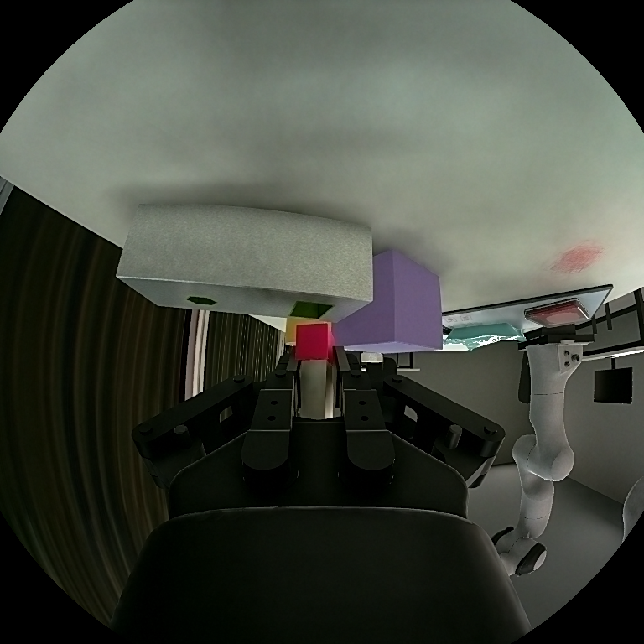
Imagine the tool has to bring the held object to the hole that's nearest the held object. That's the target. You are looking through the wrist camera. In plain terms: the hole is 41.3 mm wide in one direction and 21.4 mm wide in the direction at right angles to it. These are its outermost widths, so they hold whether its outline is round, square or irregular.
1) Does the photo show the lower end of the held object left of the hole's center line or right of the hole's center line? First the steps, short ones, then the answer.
Leading end at (317, 333), hole at (309, 311)
Gap along the axis ≈ 16.3 mm
Pushed straight in, it lands at (318, 307)
Its miss has a component of 9.4 px right
Scale that way ≈ 1.56 px/mm
Offset = 9.4 / 1.56 = 6.0 mm
So: right
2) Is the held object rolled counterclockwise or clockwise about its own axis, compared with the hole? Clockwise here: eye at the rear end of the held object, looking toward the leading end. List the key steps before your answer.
Across its leading end, its midline runs from (303, 334) to (331, 332)
Matched to the hole, that would run from (303, 332) to (331, 334)
So it's rolled about 23° counterclockwise
So: counterclockwise
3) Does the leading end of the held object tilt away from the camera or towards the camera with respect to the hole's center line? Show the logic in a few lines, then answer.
If it were straight, the held object would be seen about 82° from end-on
It's seen about 73° from end-on
Its rear end leans 82 - 73 = 9° towards the camera, so its leading end points away from the camera
So: away
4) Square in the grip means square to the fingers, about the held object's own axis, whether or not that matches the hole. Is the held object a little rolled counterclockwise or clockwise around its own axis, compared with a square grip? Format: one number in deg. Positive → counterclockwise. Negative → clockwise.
10
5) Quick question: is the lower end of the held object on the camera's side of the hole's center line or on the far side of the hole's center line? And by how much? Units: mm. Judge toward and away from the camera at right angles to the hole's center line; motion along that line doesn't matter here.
Hard to tell from this view: probably between 22.0 mm to the camera's side and 9.0 mm to the camera's side. A closer look or another angle would help.
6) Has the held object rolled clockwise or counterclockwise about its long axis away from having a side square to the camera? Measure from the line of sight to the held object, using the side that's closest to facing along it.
counterclockwise
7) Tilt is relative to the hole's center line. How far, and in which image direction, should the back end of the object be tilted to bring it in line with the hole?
3° to the left
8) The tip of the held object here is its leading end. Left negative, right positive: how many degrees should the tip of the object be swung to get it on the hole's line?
3°
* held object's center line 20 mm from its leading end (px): (317, 366)
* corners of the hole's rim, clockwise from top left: (297, 301), (333, 305), (318, 318), (289, 316)
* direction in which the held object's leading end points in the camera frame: [-0.01, -0.94, 0.33]
